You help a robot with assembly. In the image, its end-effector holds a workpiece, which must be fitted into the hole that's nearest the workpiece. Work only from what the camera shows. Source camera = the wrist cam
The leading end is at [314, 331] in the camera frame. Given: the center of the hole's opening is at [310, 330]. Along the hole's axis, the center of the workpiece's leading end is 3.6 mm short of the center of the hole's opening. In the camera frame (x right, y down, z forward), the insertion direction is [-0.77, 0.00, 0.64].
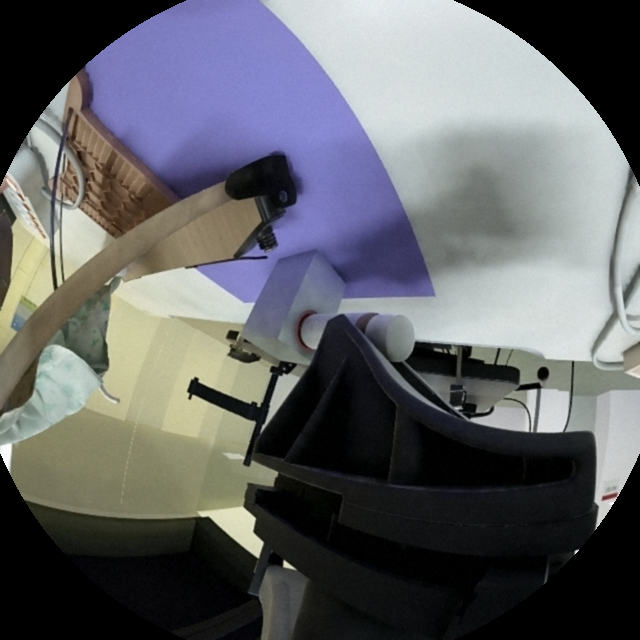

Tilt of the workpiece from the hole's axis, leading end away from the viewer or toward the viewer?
away
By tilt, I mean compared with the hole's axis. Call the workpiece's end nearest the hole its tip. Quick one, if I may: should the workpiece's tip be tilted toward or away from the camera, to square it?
Toward
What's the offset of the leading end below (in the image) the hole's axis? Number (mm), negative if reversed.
0.3
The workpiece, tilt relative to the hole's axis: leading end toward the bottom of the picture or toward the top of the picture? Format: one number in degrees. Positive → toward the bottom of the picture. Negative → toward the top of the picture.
-1
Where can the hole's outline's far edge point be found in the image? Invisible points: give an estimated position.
[321, 331]
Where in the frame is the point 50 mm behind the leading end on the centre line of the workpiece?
[360, 335]
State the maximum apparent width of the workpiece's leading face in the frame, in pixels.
33 px
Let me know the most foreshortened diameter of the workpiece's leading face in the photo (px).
29 px
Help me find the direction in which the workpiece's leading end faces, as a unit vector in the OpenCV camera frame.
[-0.51, 0.00, 0.86]
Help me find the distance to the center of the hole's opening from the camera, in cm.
16.9 cm
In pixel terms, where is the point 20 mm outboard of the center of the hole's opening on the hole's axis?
[332, 331]
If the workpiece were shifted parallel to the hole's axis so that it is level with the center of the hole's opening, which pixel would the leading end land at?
[310, 331]
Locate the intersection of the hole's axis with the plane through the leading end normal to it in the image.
[314, 331]
